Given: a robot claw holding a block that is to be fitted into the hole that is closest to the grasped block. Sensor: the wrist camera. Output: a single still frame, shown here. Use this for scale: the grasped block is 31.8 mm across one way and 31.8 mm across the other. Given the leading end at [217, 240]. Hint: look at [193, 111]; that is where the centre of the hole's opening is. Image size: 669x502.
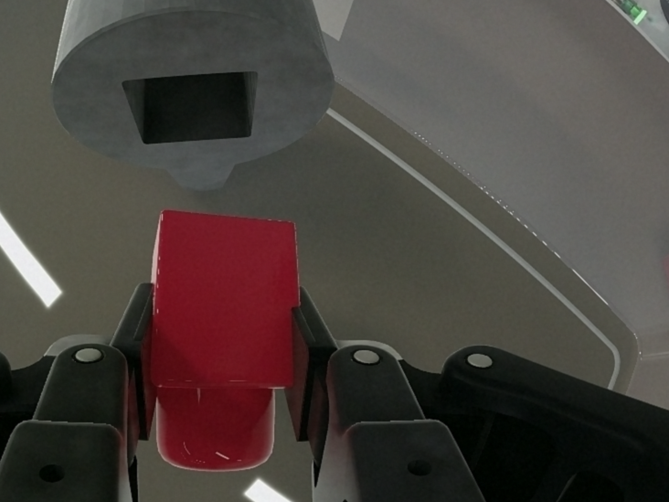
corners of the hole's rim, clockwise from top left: [120, 80], [258, 71], [250, 137], [143, 144]
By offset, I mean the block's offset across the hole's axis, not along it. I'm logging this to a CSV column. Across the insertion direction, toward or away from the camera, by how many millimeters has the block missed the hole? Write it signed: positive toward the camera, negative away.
-9.1
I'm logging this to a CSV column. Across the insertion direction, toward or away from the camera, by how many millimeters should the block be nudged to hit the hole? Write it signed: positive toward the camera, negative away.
9.1
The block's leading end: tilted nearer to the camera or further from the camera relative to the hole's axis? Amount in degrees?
further, 6.9°
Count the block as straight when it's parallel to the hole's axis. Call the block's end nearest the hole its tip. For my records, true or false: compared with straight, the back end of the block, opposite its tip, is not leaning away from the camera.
True
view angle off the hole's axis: 57.7°
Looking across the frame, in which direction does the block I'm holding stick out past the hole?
To the right.
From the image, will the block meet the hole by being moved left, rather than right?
Yes
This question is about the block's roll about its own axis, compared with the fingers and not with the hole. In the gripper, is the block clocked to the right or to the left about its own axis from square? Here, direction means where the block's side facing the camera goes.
right
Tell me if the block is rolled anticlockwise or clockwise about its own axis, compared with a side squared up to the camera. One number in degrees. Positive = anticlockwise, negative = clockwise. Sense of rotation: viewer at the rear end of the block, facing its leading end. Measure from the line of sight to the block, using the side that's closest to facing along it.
-11.1
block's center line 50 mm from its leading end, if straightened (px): [232, 433]
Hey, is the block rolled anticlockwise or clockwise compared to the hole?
clockwise
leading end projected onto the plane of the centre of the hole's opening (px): [209, 127]
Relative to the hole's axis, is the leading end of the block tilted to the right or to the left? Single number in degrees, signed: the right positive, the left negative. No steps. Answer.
4.8
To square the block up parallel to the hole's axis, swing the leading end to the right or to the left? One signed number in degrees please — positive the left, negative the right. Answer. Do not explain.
4.8
